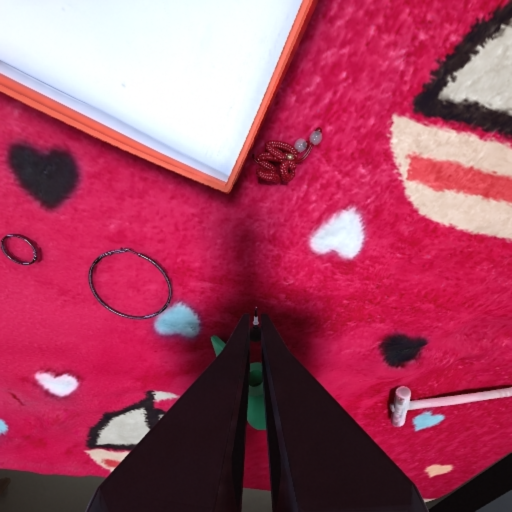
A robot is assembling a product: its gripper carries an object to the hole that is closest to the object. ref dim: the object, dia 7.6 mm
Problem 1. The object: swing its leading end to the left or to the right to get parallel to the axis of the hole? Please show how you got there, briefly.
Leading end at (255, 340)
10 mm back along its center line: (255, 322)
If it were straight, that would be at (252, 325)
The difference has a component of 4.3 px to the right
At about 2.06 px/mm, that's 4.3 / 2.06 = 2.1 mm
Its rear end leans asin(2.1 / 10) = 12° that way, so its leading end points to the left
=> Right

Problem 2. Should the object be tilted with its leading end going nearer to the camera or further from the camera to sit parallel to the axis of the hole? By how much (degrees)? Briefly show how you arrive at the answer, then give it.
Leading end at (255, 340)
10 mm back along its center line: (255, 322)
If it were straight, that would be at (252, 325)
The difference has a component of 3.2 px further from the camera
At about 1.41 px/mm, that's 3.2 / 1.41 = 2.3 mm
Its rear end leans asin(2.3 / 10) = 13° that way, so its leading end points nearer to the camera
=> Further, 13°

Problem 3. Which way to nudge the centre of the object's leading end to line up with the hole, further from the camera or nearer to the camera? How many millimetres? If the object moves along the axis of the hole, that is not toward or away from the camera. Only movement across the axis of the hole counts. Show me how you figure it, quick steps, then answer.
Leading end at (255, 340), hole at (255, 378)
Gap along the axis ≈ 25.8 mm
Pushed straight in, it lands at (262, 376)
Its miss has a component of 0.1 px further from the camera
Scale that way ≈ 1.67 px/mm
Offset = 0.1 / 1.67 = 0.1 mm
=> Nearer, 0.1 mm
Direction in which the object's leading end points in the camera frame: [-0.02, 0.99, 0.15]
